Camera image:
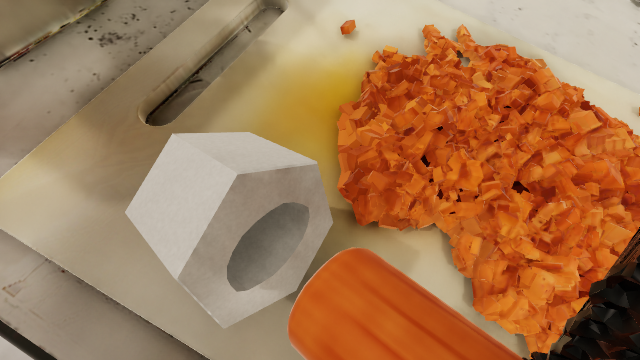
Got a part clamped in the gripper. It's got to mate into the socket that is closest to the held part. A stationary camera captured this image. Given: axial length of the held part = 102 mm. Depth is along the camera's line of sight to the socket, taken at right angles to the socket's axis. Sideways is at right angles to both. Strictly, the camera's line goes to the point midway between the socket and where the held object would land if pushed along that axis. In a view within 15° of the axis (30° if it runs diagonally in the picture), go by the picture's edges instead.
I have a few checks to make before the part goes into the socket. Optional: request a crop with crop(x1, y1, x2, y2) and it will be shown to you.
crop(150, 80, 420, 350)
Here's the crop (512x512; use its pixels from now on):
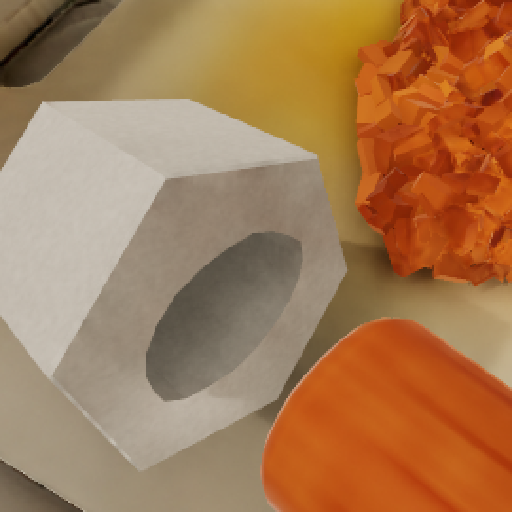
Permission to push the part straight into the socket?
Yes. It's lined up and straight, so slide it straight in.
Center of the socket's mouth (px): [232, 311]
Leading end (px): [325, 389]
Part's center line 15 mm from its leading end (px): [421, 468]
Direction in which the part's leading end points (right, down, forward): [-0.70, -0.36, 0.61]
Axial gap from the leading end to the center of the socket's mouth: 20.2 mm
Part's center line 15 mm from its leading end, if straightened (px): [422, 466]
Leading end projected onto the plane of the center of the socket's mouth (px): [227, 313]
